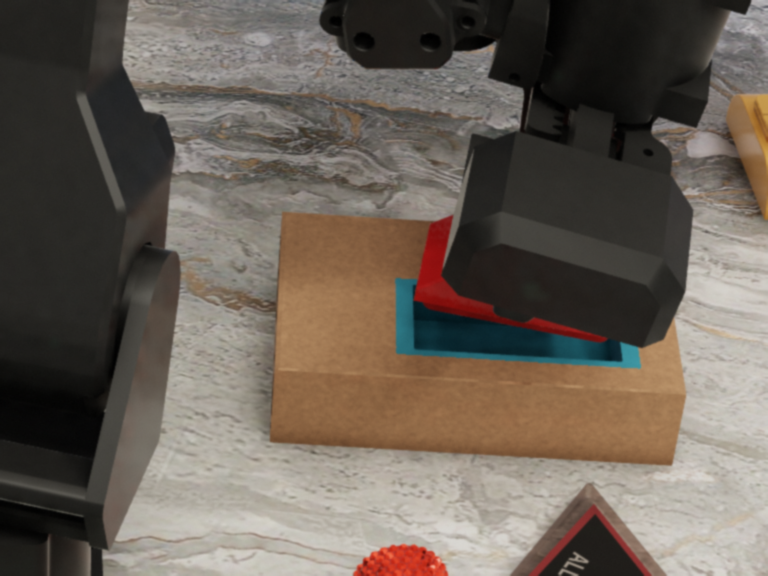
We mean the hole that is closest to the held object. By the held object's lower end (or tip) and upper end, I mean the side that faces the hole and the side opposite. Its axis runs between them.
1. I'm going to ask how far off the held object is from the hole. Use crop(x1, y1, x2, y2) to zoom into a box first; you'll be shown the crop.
crop(350, 110, 690, 450)
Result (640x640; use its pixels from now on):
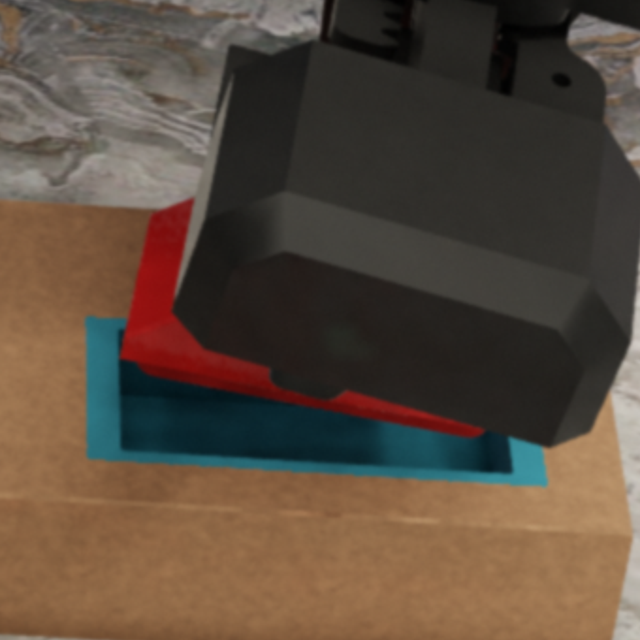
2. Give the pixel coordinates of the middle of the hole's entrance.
(312, 400)
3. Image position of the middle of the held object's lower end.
(317, 354)
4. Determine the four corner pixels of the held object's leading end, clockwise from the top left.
(156, 268), (498, 335), (483, 443), (133, 374)
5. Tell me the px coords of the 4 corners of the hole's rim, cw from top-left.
(117, 328), (497, 351), (513, 474), (120, 450)
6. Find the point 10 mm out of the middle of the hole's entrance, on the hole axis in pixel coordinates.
(319, 353)
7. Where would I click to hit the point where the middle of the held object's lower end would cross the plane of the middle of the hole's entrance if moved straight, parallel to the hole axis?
(311, 400)
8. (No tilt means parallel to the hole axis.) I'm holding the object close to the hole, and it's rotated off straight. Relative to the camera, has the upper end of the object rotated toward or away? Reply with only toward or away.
toward
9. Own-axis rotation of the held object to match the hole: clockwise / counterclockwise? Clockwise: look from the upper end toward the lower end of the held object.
Counterclockwise
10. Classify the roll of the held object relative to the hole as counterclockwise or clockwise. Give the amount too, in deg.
Clockwise, 9°
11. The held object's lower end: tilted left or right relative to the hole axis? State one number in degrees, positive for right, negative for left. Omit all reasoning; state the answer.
-3
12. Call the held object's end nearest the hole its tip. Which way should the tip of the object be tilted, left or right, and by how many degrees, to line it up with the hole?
Right, 3 degrees
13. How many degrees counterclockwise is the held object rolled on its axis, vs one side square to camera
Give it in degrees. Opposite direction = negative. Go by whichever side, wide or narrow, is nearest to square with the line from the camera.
2
